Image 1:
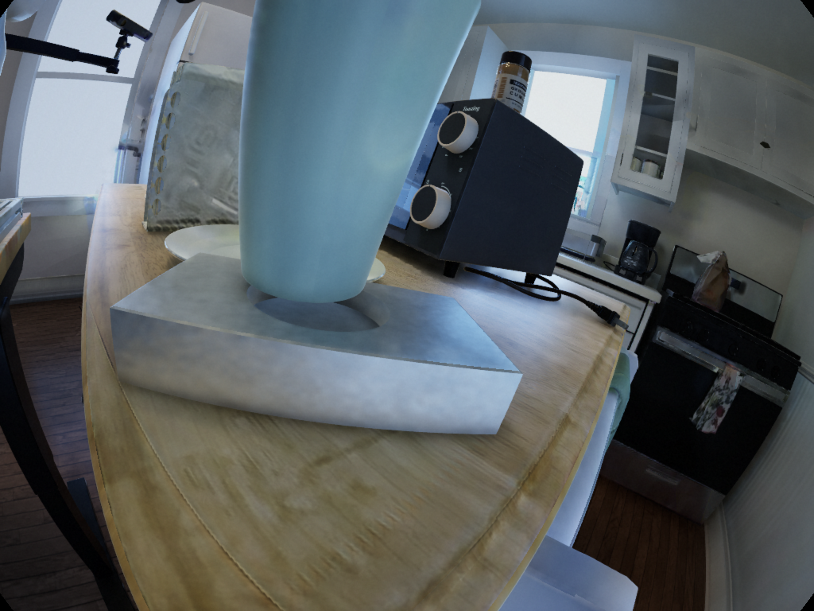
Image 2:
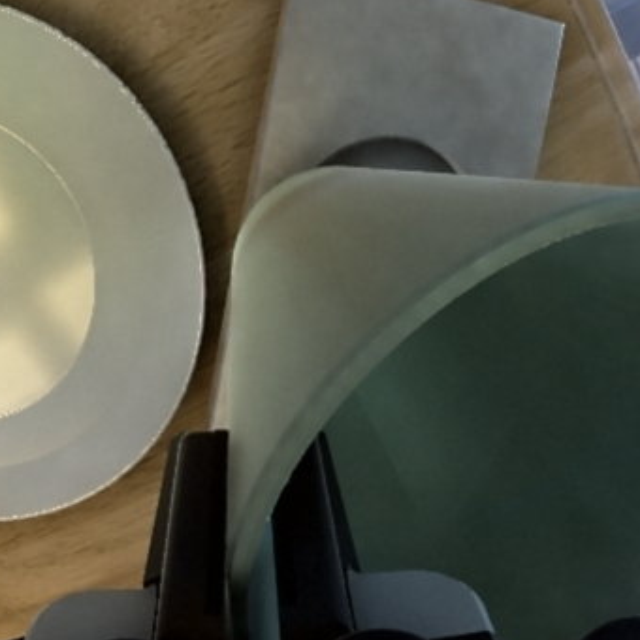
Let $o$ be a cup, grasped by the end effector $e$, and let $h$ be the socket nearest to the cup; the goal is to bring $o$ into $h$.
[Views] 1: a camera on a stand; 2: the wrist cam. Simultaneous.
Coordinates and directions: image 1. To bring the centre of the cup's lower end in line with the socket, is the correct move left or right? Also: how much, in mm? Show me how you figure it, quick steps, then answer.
Leading end at [303, 274], socket at [319, 299]
Gap along the axis ≈ 4.4 mm
Pushed straight in, it lands at [301, 284]
Its miss has a component of 19.6 px left
Scale that way ≈ 2.38 px/mm
Offset = 19.6 / 2.38 = 8.2 mm
So: Right, 8.2 mm

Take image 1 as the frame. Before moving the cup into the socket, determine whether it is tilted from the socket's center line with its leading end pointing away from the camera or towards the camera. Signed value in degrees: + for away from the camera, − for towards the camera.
+6

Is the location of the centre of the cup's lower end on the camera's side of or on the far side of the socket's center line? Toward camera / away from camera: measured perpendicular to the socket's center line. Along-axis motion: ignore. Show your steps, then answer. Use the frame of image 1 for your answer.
Image 1: leading end at [303, 274], socket at [319, 299]
Image 2: leading end at [331, 264], socket at [387, 238]
Let g be the gap along the axis, d the offset away from image 1's camera, and s the offset to the right in image 1
s ≈ -8.2 mm
In image 1 it looks 9.2 mm out along the axis: 0.94 g + 0.33 d + 0.01 s = 9.2
In image 2 it looks -6.3 mm out along the axis: 0.31 g - 0.78 d - 0.54 s = -6.3
Solving: g = 4.4 mm, d = 15.5 mm
So: Far side

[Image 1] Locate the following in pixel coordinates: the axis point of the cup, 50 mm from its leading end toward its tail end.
[323, 158]

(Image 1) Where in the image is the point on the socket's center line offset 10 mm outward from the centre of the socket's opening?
[323, 275]

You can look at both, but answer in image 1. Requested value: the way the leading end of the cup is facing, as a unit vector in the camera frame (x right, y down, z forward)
[-0.24, 0.88, 0.40]

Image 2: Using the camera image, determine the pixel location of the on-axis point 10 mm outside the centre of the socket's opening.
[395, 246]

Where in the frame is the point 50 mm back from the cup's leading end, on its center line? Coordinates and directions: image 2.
[390, 330]

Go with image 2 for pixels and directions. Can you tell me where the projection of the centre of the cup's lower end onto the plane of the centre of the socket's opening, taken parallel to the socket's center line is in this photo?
[328, 260]

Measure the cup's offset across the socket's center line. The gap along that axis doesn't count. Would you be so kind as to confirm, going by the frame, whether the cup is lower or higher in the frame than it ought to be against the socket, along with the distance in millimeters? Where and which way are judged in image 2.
Lower, 5.7 mm

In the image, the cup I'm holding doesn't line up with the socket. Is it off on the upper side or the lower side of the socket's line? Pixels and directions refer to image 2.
lower

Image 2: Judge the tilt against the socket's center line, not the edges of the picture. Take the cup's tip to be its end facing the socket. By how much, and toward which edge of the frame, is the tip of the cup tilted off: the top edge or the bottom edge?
2° toward the top edge
